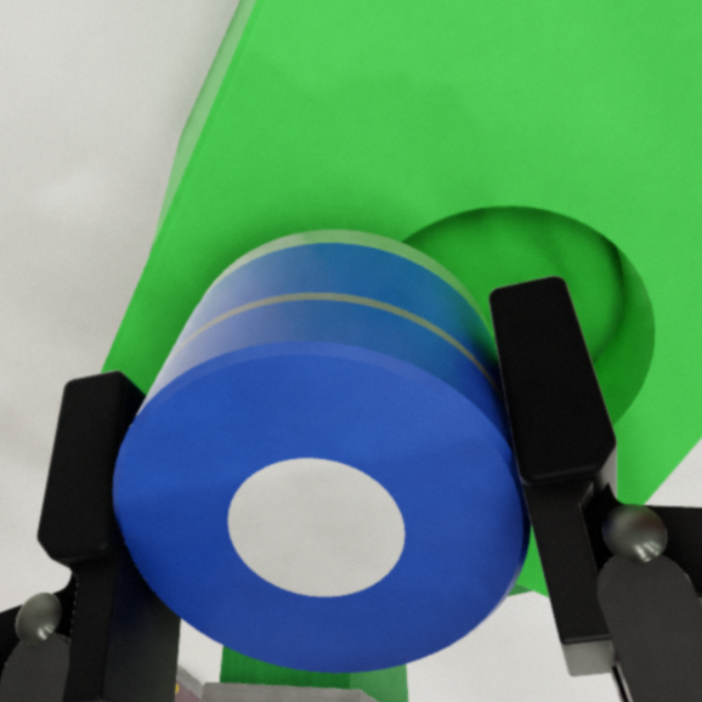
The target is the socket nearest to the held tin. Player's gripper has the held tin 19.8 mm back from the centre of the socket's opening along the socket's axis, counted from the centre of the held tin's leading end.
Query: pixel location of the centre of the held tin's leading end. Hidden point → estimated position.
(338, 374)

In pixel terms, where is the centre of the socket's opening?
(497, 349)

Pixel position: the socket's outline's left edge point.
(348, 359)

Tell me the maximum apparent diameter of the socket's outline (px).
308 px

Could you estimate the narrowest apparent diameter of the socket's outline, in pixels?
264 px

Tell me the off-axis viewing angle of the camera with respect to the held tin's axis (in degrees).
32 degrees

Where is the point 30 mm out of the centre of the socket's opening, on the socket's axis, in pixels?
(531, 480)

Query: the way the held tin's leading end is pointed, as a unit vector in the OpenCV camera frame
[0.11, -0.42, 0.90]

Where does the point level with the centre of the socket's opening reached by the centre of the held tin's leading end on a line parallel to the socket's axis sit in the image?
(346, 303)

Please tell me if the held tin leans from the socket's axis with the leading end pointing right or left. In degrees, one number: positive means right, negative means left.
1

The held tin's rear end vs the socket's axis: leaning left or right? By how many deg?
left, 1 degree

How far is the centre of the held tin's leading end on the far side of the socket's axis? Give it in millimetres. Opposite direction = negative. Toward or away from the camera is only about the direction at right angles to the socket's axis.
-9.2

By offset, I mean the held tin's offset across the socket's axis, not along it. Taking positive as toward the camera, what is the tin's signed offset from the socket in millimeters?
+9.2 mm

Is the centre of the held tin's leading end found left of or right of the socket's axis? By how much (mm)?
left, 21.0 mm
